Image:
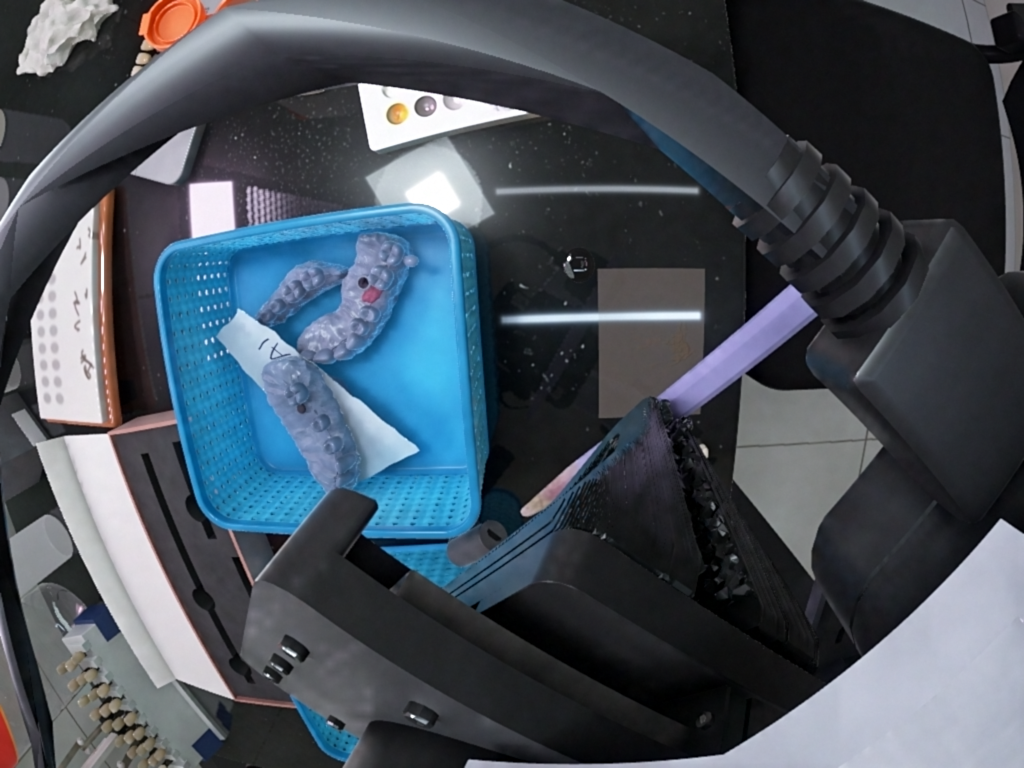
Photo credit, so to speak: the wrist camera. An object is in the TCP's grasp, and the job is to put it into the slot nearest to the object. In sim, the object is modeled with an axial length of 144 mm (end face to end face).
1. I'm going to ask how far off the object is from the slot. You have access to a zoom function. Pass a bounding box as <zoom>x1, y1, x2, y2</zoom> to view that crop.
<zoom>460, 450, 590, 580</zoom>
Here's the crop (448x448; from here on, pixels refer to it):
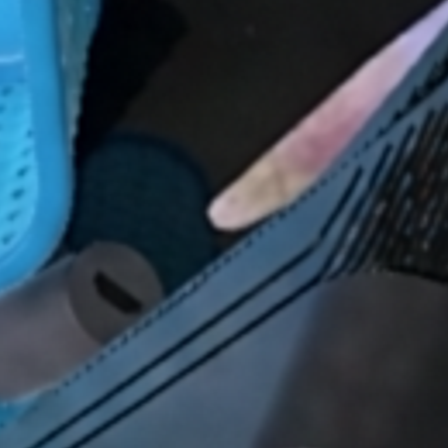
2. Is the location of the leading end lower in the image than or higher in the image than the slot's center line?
Higher
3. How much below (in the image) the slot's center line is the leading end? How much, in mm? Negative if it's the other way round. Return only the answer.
-2
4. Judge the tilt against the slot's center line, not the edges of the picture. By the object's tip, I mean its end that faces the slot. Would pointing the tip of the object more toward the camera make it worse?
No
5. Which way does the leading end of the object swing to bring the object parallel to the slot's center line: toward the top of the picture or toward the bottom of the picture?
Up
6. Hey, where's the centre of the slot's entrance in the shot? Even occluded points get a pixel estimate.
(116, 296)
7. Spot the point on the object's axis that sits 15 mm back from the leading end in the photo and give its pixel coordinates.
(280, 179)
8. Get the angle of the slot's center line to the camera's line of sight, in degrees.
36
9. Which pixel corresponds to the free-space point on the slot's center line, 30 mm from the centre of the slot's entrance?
(259, 222)
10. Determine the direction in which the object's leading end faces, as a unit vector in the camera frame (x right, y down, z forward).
[-0.44, 0.51, 0.74]
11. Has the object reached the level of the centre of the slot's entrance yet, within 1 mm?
No
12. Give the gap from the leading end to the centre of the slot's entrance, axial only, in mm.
23
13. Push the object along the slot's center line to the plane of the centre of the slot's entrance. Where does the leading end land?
(112, 278)
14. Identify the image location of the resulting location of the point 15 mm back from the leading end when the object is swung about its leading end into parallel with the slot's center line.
(296, 180)
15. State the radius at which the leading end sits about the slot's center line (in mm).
2
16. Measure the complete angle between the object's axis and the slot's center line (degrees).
8
